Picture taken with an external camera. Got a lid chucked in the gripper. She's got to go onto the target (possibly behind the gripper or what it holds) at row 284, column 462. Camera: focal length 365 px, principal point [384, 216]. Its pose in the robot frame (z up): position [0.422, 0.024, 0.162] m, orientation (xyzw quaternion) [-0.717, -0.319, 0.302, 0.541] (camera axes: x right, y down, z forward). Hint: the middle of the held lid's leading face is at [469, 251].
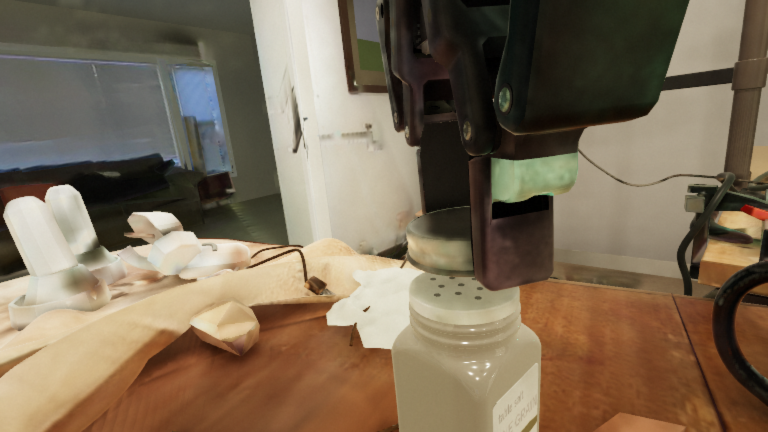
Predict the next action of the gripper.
Move the lid 3 mm left. Then guide it straight on.
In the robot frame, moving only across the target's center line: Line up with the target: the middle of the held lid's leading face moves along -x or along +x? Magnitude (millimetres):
2 mm -x
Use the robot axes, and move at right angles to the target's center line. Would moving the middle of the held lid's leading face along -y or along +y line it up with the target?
-y
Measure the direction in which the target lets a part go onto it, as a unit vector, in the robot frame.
[0.00, 0.00, -1.00]
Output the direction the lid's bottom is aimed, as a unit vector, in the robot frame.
[0.01, 0.04, -1.00]
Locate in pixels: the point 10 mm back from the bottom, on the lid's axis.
[467, 224]
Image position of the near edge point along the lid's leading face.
[471, 278]
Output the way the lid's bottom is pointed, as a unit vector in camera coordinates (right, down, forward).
[0.13, 0.96, 0.25]
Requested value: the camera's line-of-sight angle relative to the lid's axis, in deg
68.9
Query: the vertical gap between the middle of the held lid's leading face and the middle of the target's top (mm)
13
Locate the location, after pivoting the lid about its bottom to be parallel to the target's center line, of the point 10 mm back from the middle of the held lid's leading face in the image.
[468, 223]
